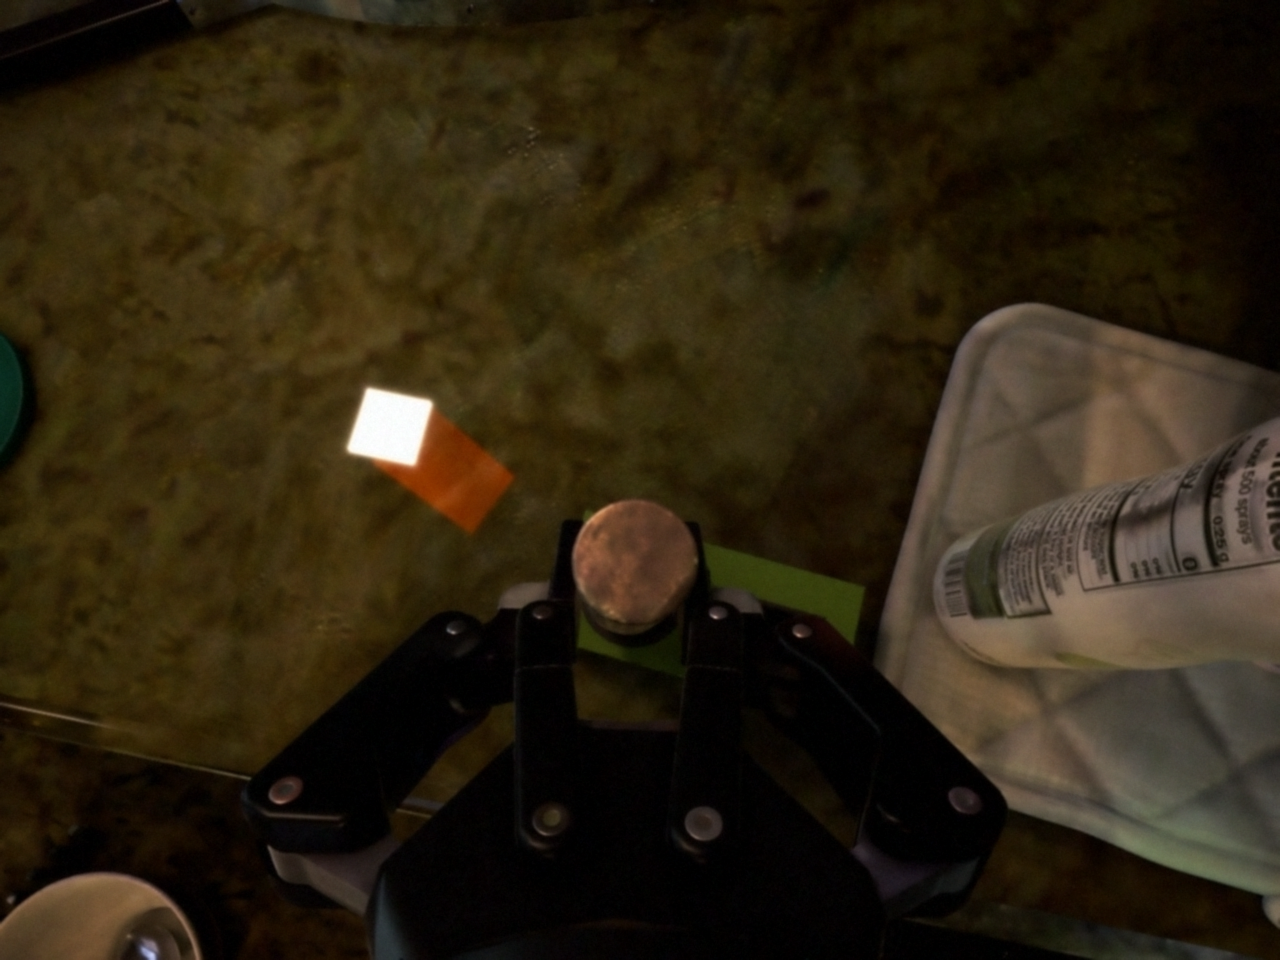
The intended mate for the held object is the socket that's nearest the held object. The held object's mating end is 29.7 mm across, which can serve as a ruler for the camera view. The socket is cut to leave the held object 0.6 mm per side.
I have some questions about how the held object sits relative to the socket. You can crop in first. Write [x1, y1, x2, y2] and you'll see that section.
[520, 520, 710, 710]
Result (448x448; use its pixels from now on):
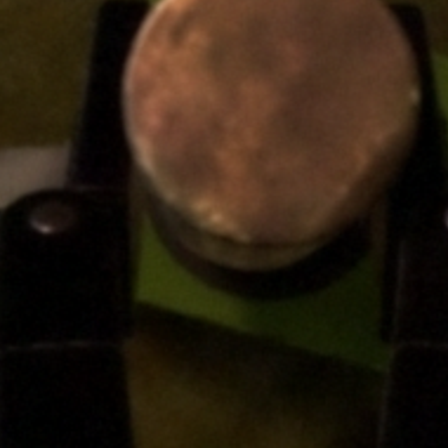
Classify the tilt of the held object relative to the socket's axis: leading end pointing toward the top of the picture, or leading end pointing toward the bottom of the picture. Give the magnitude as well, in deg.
0°
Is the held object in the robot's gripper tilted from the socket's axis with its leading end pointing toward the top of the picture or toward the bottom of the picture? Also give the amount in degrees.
0°
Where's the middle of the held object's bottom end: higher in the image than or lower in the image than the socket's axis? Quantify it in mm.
Higher, 0.6 mm
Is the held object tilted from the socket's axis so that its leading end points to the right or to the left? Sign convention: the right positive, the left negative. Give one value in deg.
-1
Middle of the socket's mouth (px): (268, 169)
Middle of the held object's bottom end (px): (254, 163)
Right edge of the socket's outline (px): (377, 169)
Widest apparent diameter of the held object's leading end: 212 px
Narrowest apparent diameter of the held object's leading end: 208 px
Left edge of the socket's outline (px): (160, 169)
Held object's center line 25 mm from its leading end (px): (258, 146)
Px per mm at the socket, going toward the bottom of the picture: 7.0
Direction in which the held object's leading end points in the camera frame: [-0.03, 0.23, 0.97]
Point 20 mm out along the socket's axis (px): (270, 158)
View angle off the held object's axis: 5°
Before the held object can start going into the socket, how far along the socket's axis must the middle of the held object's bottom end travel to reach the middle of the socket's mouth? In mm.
Hard to tell from nearly end-on: probably 0 to 12 mm. A look from the side would help.
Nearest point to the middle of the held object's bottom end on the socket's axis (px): (269, 168)
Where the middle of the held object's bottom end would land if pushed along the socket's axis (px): (254, 165)
